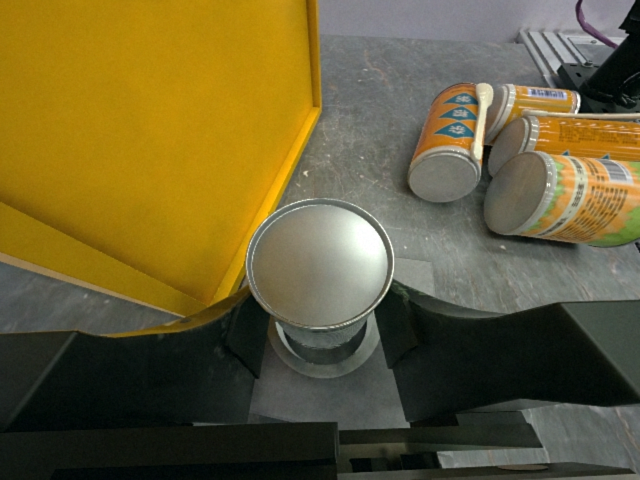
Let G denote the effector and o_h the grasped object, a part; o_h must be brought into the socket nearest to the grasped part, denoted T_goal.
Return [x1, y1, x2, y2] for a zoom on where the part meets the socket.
[210, 170, 430, 390]
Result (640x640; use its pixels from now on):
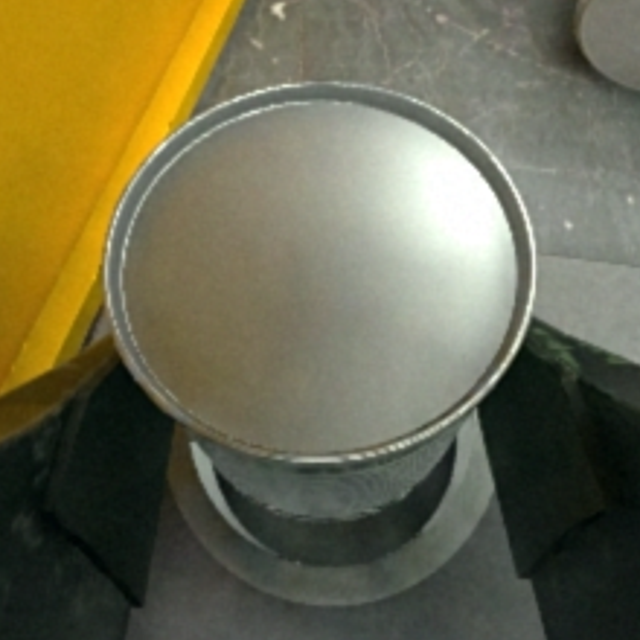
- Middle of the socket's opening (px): [330, 403]
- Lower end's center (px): [324, 370]
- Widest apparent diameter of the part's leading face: 273 px
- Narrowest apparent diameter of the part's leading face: 269 px
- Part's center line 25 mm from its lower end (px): [322, 331]
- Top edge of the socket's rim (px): [329, 273]
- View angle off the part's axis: 18 degrees
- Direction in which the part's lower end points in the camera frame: [0.02, 0.55, 0.83]
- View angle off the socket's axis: 13 degrees
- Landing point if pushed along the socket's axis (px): [325, 379]
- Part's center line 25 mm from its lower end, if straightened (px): [321, 336]
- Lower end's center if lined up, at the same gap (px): [330, 395]

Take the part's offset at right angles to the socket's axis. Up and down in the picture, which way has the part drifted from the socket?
Up

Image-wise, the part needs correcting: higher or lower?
Lower

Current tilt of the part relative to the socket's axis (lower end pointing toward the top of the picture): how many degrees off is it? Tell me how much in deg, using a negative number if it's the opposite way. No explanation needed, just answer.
-2

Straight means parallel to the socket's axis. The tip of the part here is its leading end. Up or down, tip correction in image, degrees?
Up 2°
